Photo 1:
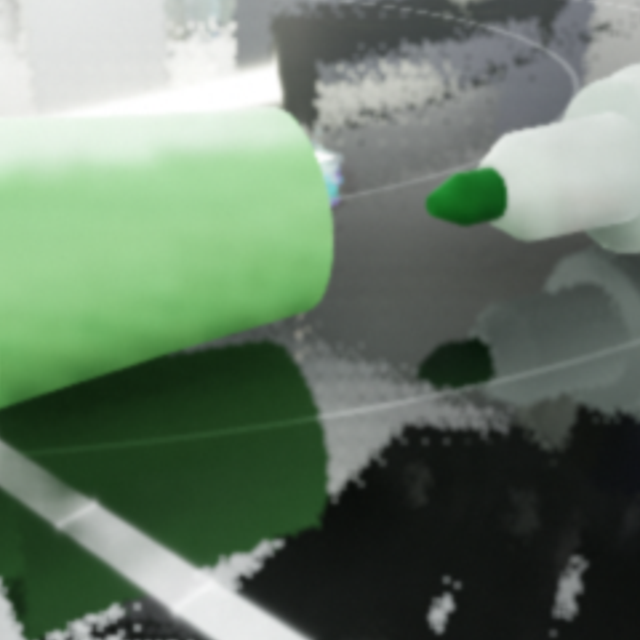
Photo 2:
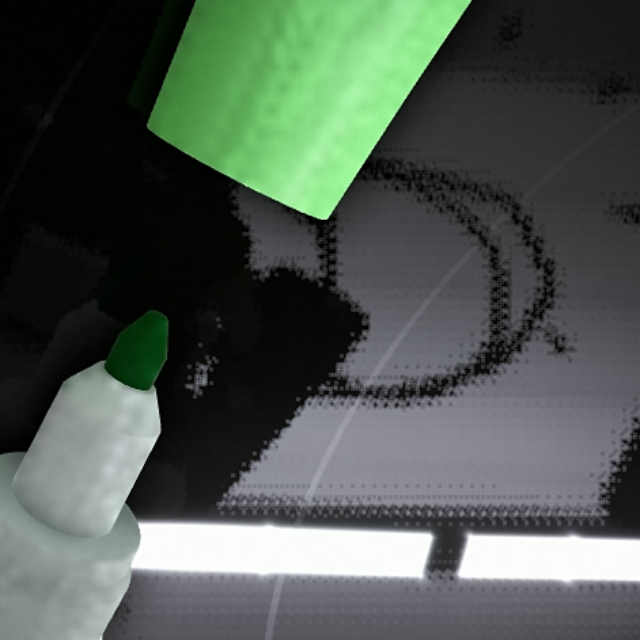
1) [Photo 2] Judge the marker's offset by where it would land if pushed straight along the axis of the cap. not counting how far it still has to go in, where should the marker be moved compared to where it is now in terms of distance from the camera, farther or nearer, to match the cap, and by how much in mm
nearer, 1.9 mm
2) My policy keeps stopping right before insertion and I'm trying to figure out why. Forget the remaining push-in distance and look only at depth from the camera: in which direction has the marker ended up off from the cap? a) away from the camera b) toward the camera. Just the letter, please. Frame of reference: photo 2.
a
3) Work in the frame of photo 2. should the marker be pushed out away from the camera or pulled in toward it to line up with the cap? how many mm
pulled in toward the camera, 1.9 mm
